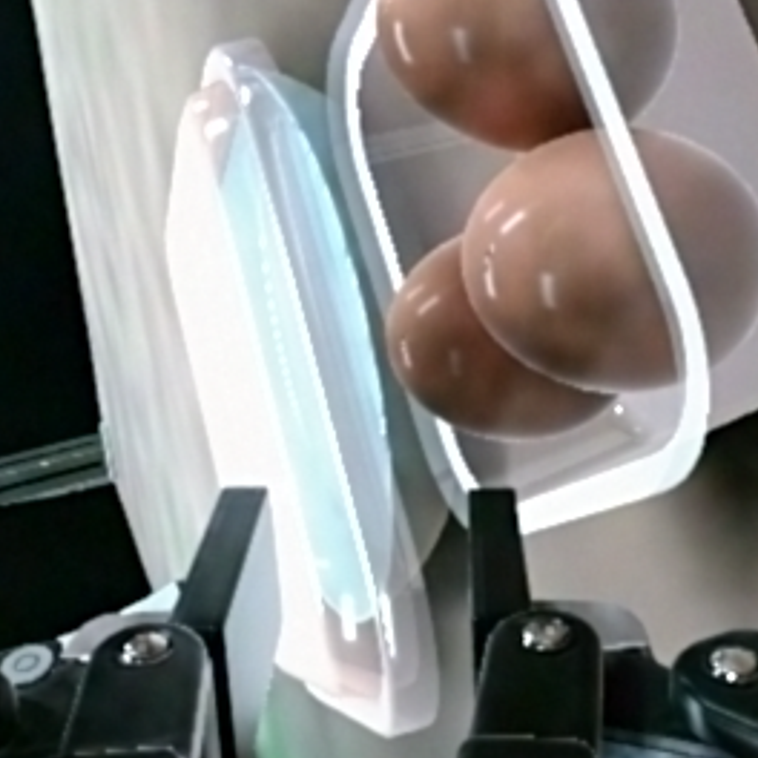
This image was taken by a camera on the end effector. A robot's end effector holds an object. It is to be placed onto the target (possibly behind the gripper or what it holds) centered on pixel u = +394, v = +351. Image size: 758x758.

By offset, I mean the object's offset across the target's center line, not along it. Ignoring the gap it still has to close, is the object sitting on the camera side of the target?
No
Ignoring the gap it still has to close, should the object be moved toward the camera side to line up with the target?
Yes
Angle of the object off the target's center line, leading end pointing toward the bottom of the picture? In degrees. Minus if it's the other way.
0
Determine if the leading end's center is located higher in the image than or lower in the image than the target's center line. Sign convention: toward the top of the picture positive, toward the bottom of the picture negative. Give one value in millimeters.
-3
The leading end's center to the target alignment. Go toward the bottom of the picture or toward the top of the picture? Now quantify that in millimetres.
up, 3 mm
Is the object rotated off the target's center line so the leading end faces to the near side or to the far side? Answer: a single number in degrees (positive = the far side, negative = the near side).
-4
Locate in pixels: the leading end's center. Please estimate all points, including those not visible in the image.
(298, 393)
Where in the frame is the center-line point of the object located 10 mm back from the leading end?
(241, 408)
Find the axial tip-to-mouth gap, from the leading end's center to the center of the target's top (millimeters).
18 mm
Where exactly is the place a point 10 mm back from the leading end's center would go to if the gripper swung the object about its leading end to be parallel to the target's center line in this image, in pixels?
(242, 408)
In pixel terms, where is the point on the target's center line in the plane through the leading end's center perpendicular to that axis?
(298, 376)
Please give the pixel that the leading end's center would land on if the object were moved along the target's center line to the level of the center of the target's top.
(393, 369)
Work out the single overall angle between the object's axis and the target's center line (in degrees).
4 degrees
